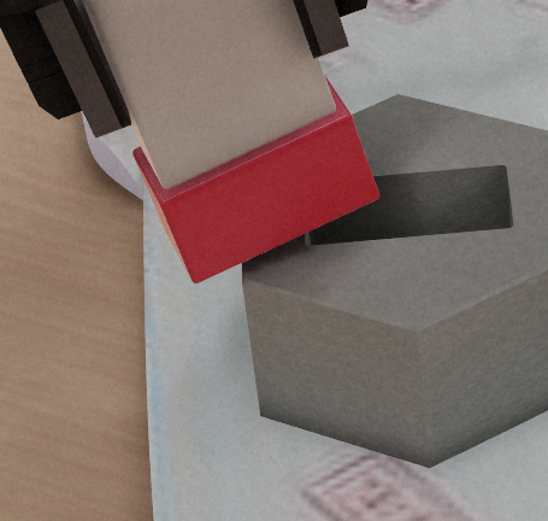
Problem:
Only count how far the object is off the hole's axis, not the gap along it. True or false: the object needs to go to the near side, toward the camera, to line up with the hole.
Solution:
False
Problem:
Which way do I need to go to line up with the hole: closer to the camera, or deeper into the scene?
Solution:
Deeper into the scene.
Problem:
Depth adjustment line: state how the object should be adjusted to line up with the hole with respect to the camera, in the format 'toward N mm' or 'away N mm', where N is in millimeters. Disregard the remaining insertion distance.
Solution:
away 5.3 mm
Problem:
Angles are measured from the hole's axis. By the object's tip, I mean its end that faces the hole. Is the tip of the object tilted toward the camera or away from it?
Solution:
away
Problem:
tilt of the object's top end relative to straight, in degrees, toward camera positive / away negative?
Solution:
+1.7°
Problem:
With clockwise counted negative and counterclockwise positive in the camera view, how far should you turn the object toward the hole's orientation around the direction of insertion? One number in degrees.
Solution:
-18.2°
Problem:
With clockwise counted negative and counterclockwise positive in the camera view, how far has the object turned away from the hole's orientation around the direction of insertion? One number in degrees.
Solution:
+18.2°
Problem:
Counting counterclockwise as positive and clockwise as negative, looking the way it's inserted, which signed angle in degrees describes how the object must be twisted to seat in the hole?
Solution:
-18.2°
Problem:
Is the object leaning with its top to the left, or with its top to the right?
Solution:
Top to the left
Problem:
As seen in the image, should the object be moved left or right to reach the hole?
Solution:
Right
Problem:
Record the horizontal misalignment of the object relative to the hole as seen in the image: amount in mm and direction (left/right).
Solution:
25.0 mm left
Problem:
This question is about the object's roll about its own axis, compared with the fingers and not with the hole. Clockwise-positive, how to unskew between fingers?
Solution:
+8.0°
